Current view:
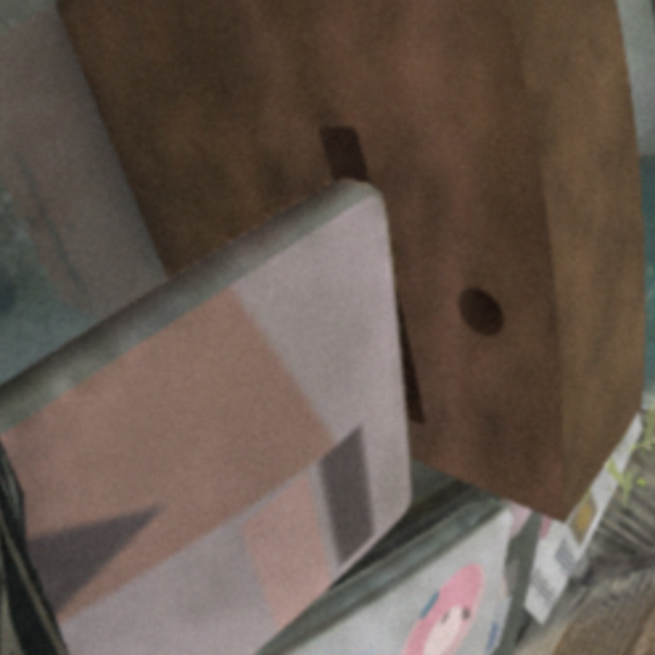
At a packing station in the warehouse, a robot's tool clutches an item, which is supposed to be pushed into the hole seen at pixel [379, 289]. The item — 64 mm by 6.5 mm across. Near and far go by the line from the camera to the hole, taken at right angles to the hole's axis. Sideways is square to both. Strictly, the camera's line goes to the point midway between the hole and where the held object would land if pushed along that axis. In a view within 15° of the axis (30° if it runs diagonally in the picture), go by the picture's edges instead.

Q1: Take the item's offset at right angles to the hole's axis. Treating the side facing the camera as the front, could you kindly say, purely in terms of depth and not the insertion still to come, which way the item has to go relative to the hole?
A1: Toward the back
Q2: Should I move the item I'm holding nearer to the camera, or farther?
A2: I should move it farther.
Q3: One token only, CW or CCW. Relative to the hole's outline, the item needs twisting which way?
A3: CCW
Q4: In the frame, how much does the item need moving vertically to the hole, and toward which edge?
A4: 11.4 mm, toward the top edge
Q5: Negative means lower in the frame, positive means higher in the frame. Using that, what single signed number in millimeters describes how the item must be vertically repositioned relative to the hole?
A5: +11.4 mm
